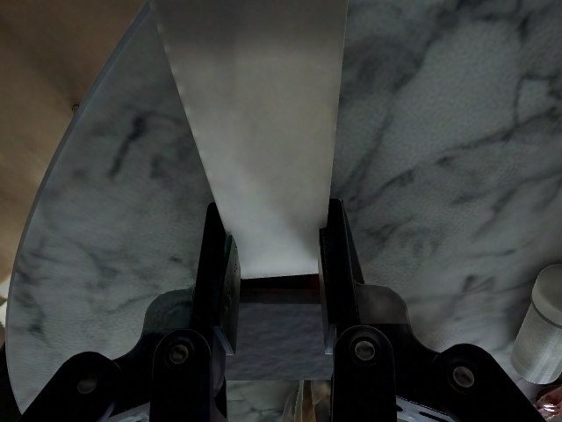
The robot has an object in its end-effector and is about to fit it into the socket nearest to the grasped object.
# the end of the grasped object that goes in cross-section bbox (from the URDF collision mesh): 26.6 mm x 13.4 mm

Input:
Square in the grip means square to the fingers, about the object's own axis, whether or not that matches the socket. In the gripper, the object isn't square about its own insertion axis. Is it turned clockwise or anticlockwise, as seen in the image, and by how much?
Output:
anticlockwise, 3°
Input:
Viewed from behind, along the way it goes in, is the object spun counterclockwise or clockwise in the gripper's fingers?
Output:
counterclockwise
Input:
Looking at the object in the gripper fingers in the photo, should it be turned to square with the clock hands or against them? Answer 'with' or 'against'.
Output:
with
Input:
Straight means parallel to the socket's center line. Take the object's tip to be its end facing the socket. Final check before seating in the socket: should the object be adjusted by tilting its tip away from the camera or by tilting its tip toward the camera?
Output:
It should be adjusted by tilting its tip 18° toward the camera.
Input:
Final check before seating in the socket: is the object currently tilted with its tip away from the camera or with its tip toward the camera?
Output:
It is tilted with its tip 18° away from the camera.
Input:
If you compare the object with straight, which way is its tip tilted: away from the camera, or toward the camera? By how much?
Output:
Away from the camera, 18 degrees
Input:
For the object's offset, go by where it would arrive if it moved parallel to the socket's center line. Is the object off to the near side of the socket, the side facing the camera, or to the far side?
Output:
near
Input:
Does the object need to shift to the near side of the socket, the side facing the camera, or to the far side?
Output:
far
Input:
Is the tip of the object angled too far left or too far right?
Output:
Too far right
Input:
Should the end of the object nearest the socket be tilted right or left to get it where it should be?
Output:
left
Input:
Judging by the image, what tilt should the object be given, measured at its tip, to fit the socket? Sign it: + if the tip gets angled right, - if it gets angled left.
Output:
-7°
